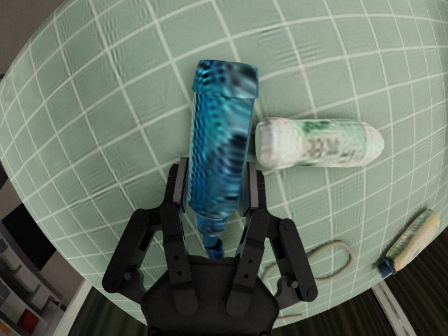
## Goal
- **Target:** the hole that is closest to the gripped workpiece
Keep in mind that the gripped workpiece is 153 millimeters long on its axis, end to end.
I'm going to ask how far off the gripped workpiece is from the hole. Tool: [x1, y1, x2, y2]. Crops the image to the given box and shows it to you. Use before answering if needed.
[150, 170, 250, 270]
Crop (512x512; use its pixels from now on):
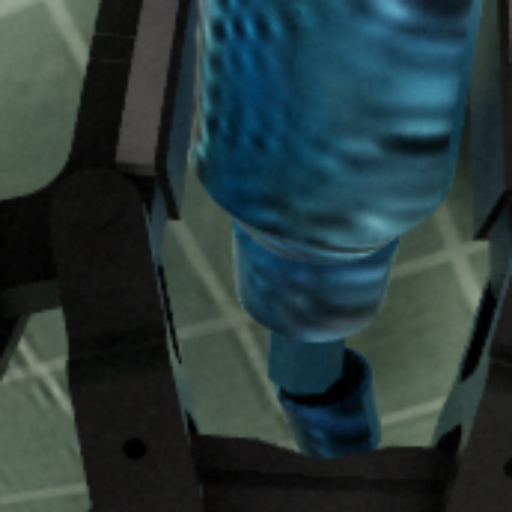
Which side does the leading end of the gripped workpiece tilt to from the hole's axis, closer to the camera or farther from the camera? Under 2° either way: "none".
Farther
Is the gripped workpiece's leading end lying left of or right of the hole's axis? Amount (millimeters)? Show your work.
Leading end at x=303, y=366, hole at x=321, y=375
Gap along the axis ≈ 3.1 mm
Pushed straight in, it lands at x=306, y=377
Its miss has a component of 15.2 px left
Scale that way ≈ 5.26 px/mm
Offset = 15.2 / 5.26 = 2.9 mm
Final answer: 2.9 mm left
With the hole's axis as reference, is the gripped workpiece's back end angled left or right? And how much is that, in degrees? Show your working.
Leading end at x=303, y=366
50 mm back along its center line: x=323, y=160
If it were straight, that would be at x=242, y=145
The difference has a component of 73.7 px right
At about 6.27 px/mm, that's 73.7 / 6.27 = 11.8 mm
Its back end leans asin(11.8 / 50) = 14° that way, so its leading end points left
Final answer: 14° right
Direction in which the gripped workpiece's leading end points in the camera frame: [-0.11, 0.88, 0.47]
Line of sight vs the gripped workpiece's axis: 40°
